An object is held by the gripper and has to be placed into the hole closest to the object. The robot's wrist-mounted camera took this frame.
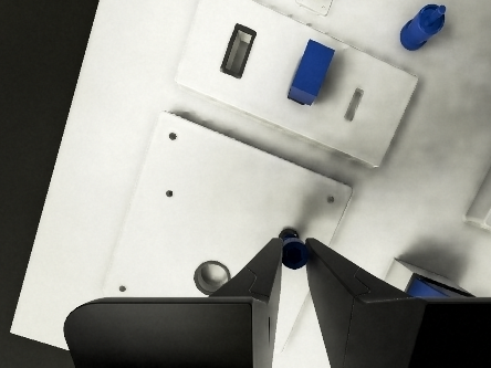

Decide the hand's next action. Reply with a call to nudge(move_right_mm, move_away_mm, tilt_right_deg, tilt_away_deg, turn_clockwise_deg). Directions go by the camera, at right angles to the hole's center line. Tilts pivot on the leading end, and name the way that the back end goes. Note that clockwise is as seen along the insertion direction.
nudge(-0.5, -1.1, 0, 5, 0)
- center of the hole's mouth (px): [288, 238]
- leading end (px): [290, 240]
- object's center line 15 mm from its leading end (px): [292, 247]
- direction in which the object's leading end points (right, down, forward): [-0.01, -0.06, 1.00]
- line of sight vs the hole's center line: 18 degrees
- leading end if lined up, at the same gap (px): [288, 239]
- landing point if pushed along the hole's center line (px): [290, 240]
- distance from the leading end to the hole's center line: 1.3 mm
